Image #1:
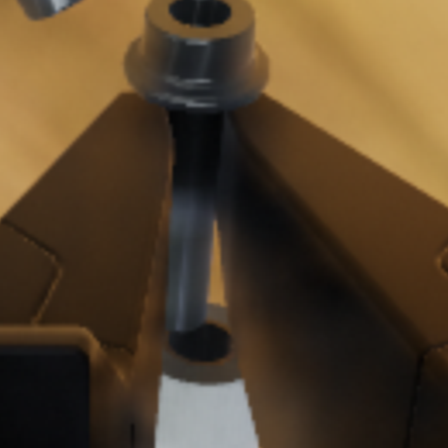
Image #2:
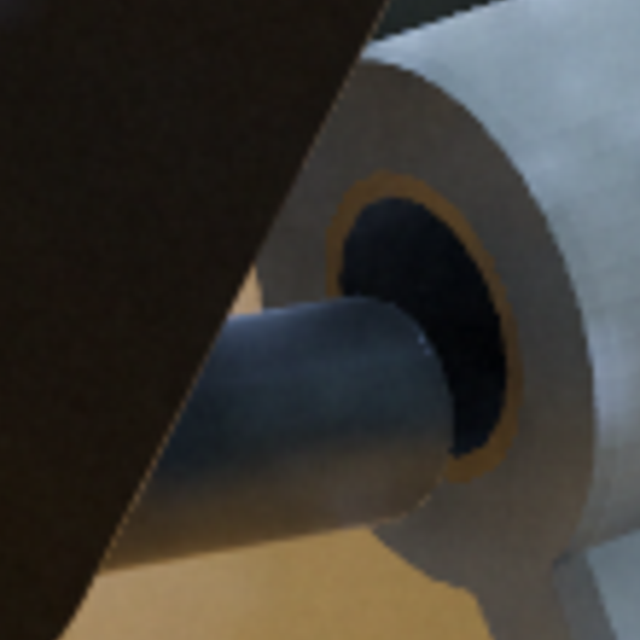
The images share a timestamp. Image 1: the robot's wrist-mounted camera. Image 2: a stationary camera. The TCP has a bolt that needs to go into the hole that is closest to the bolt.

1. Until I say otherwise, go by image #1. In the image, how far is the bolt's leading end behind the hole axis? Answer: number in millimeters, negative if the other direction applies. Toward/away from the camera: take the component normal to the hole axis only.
0

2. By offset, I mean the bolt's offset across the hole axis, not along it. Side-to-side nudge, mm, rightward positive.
2 mm

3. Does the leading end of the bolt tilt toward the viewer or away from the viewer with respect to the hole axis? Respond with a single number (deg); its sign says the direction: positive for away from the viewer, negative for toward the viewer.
10
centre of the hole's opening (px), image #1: (200, 341)
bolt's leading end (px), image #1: (179, 314)
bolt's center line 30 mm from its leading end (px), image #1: (196, 72)
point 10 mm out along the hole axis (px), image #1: (207, 260)
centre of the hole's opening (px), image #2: (422, 327)
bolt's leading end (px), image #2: (386, 406)
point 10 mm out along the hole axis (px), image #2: (108, 437)
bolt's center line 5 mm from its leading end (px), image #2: (233, 433)
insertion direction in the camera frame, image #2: [0.79, -0.29, 0.54]
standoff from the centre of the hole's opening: 3 mm
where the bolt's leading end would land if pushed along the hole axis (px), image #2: (482, 373)
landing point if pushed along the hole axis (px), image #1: (177, 338)

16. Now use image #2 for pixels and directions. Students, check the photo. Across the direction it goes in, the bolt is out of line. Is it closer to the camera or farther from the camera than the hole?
Closer

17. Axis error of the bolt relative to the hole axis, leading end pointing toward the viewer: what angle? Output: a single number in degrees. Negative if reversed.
-6

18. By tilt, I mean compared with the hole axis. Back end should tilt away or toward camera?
away
